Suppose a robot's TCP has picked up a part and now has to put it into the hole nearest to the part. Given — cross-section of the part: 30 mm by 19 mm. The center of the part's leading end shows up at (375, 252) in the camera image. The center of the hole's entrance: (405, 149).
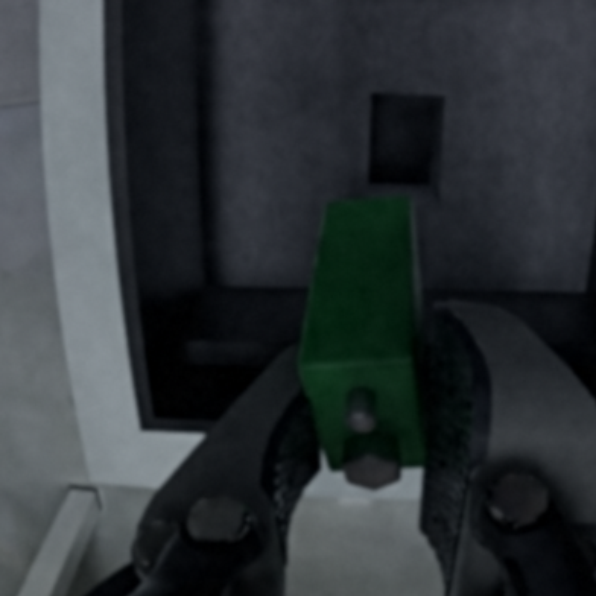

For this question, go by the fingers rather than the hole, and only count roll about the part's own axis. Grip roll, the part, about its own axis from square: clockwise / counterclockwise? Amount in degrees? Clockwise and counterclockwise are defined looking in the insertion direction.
7° counterclockwise
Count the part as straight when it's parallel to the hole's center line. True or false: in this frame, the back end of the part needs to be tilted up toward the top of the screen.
True
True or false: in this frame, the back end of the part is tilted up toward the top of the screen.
False
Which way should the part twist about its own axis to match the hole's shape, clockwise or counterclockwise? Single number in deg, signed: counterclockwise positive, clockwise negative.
-9
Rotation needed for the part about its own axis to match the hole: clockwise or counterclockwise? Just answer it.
clockwise
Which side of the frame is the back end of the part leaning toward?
Left
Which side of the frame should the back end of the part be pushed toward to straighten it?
Right
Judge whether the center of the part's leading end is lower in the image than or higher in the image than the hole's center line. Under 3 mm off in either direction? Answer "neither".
lower
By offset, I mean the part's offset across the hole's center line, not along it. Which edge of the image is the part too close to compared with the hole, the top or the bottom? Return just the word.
bottom
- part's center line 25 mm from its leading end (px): (371, 326)
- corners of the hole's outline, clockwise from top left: (370, 92), (445, 95), (439, 204), (366, 202)
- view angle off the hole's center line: 11°
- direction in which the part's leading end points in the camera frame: [0.00, -0.64, 0.77]
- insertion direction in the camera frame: [-0.07, -0.38, 0.92]
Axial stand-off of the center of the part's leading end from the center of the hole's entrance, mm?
Unclear from nearly end-on: roughly 30 to 50 mm. A side view would settle it.
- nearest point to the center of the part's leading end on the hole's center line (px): (421, 184)
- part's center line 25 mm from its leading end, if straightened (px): (380, 294)
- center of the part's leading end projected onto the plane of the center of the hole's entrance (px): (370, 202)
